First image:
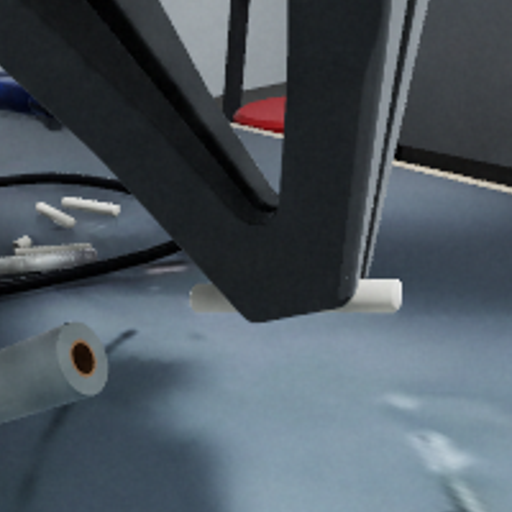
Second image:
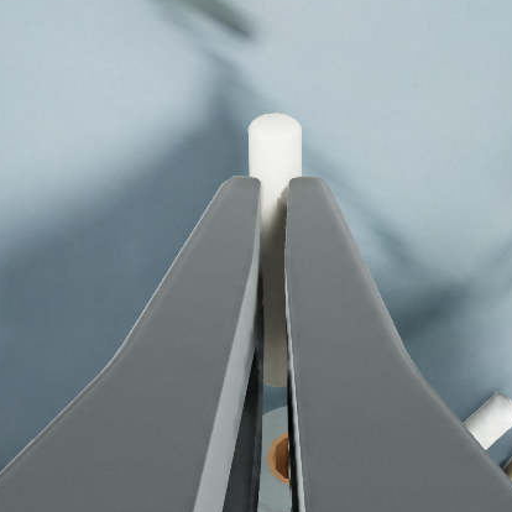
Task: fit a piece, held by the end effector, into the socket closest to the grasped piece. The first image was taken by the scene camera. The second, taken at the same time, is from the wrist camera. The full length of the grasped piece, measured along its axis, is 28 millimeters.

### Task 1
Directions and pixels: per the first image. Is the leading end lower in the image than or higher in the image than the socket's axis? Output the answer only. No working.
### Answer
Higher
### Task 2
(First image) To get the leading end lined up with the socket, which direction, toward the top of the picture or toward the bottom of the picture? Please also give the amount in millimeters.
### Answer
Down, 3.1 mm
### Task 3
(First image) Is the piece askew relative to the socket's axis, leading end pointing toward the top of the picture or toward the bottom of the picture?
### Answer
Up
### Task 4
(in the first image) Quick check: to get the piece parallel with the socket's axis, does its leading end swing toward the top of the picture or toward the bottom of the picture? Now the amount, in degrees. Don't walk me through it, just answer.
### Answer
Down, 19°
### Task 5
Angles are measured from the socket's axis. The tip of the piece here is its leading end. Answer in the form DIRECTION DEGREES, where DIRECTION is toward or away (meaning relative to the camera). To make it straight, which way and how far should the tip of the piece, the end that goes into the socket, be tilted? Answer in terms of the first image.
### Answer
away 5
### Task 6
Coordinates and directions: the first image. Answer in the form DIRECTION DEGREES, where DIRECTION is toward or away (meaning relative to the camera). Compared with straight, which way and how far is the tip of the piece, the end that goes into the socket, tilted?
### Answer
toward 5
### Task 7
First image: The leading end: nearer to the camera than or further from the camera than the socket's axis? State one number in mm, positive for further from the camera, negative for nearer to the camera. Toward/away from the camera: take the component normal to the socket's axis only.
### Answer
1.5
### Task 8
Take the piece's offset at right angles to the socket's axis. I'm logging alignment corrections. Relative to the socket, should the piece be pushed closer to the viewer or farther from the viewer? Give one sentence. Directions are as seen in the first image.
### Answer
It should be pushed closer to the viewer.
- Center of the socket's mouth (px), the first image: (83, 358)
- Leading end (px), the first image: (194, 298)
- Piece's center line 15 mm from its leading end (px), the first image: (295, 297)
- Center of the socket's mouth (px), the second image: (297, 457)
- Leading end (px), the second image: (278, 375)
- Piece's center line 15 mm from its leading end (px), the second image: (276, 248)
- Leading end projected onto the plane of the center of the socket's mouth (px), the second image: (279, 480)
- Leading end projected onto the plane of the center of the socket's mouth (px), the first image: (82, 340)
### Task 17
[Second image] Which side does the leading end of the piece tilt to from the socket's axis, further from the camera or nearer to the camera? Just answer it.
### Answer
Nearer
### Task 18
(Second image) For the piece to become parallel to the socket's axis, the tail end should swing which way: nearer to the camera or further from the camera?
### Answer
Nearer
